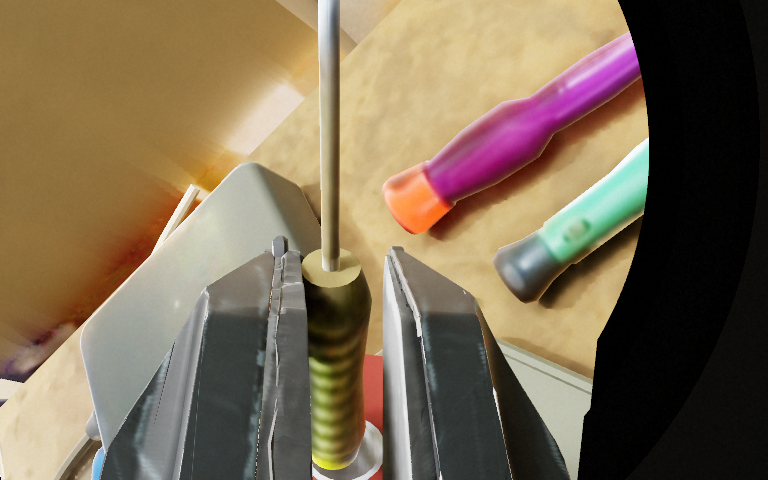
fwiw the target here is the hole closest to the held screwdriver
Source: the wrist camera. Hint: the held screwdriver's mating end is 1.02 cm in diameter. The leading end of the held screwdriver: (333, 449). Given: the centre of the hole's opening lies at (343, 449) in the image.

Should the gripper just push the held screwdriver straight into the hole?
Not yet. Shift the held screwdriver 2 mm right. Then guide it straight in.
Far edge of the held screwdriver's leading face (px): (332, 427)
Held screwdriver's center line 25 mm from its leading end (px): (332, 345)
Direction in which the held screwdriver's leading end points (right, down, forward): [-0.03, 0.76, 0.65]

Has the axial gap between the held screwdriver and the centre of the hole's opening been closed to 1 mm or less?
Yes
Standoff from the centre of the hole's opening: 0 mm
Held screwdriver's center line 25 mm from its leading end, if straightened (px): (326, 345)
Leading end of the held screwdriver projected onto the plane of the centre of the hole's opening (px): (333, 450)
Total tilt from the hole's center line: 1.8°
